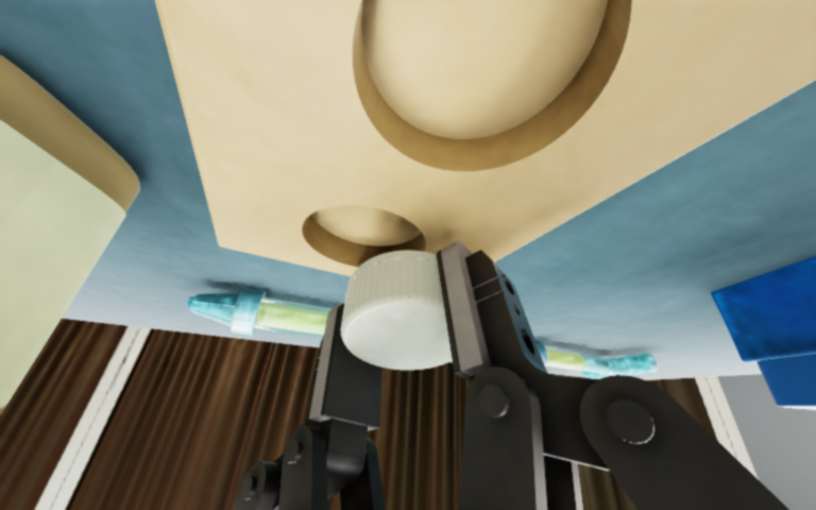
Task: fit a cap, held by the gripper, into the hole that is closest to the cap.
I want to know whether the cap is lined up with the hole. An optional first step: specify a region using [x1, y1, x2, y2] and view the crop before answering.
[260, 100, 640, 480]
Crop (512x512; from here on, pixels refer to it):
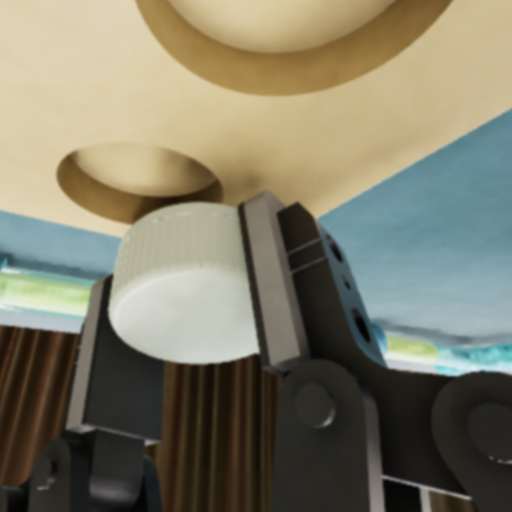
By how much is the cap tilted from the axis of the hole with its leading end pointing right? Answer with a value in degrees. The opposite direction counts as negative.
-1
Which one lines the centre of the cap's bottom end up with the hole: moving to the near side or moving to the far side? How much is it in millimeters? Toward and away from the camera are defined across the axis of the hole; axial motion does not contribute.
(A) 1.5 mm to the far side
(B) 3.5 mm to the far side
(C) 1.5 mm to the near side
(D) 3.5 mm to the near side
D
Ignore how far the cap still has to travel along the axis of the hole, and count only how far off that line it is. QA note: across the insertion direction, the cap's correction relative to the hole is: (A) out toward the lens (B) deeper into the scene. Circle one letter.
A
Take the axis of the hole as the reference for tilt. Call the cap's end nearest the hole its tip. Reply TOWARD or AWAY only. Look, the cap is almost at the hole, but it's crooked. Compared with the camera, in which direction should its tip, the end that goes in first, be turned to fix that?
TOWARD
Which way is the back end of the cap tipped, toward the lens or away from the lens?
Toward the lens
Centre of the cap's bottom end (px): (199, 260)
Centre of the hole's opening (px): (141, 192)
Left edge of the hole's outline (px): (57, 183)
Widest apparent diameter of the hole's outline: 169 px
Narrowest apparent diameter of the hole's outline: 82 px
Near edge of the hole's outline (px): (139, 142)
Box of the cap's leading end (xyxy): [118, 202, 279, 304]
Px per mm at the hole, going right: 3.8
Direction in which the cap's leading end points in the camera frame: [0.00, -0.69, 0.73]
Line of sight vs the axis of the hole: 61°
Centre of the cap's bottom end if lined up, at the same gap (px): (132, 248)
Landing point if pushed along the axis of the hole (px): (202, 205)
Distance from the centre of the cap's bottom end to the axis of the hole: 17.2 mm
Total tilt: 19°
